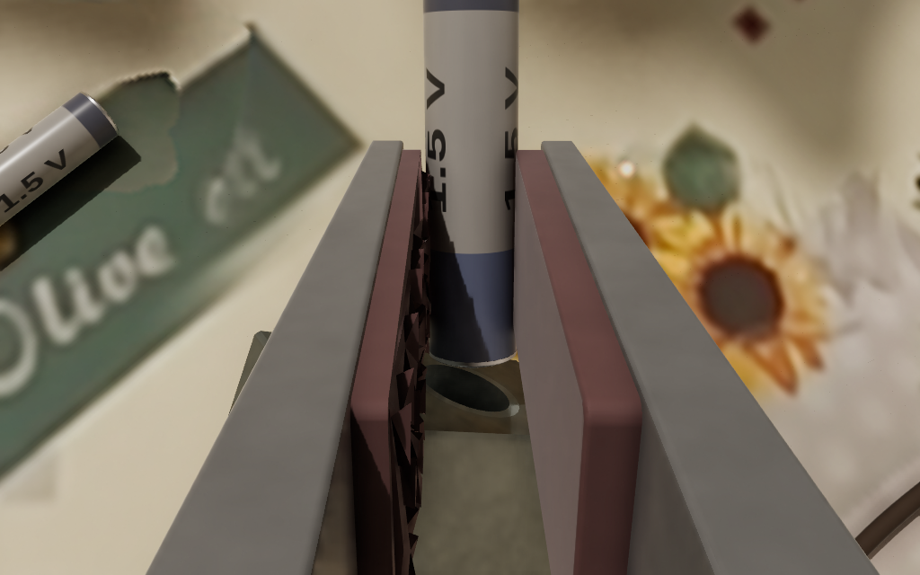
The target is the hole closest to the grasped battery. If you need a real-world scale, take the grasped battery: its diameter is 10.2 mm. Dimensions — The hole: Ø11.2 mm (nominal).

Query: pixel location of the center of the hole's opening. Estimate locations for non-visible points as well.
(465, 387)
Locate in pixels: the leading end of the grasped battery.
(472, 363)
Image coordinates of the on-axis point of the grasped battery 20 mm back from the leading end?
(471, 193)
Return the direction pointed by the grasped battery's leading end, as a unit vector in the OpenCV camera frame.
[0.01, 0.97, 0.24]
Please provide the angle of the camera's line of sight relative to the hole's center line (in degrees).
70
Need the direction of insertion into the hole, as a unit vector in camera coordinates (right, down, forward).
[-0.35, 0.90, 0.25]
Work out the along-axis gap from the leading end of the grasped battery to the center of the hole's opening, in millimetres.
3.2
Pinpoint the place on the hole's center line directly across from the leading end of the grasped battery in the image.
(474, 363)
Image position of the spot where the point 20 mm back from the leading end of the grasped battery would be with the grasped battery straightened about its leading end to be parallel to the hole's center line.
(535, 205)
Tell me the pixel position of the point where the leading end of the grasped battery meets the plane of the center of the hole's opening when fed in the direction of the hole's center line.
(463, 387)
